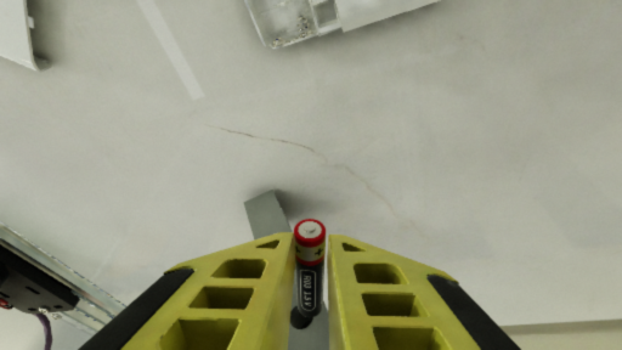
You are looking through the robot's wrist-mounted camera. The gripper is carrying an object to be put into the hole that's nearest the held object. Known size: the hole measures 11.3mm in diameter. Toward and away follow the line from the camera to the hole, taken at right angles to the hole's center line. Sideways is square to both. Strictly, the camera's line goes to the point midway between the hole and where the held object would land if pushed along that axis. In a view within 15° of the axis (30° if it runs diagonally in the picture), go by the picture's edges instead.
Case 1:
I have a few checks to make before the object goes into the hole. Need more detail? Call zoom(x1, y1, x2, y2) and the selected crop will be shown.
zoom(230, 200, 380, 350)
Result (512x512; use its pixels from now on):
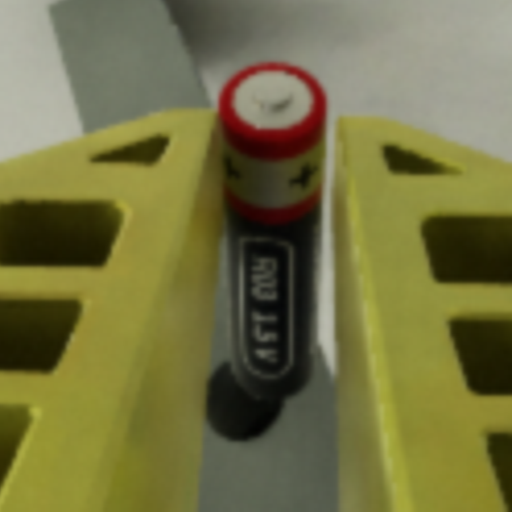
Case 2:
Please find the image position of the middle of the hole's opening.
(244, 395)
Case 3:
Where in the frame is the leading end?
(273, 361)
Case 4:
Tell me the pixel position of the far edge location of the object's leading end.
(252, 326)
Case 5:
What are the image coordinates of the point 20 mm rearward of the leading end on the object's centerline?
(273, 256)
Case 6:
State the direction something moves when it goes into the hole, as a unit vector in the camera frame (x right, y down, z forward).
[0.25, 0.74, 0.63]
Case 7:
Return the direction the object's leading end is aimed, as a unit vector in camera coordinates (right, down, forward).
[0.00, 0.81, 0.58]
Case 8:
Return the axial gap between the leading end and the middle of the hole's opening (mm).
15.8 mm
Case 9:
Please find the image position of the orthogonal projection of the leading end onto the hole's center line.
(209, 339)
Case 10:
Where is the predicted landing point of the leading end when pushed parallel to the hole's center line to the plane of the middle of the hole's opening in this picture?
(304, 417)
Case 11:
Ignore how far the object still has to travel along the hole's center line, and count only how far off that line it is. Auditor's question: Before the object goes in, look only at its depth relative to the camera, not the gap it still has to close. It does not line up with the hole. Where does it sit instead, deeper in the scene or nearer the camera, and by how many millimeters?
Nearer the camera, 7.3 mm
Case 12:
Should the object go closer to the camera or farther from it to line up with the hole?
Farther
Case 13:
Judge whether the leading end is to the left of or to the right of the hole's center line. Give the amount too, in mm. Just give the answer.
right, 5.2 mm
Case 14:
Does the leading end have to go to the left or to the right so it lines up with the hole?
left
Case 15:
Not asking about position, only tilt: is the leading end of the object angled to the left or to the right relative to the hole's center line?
left
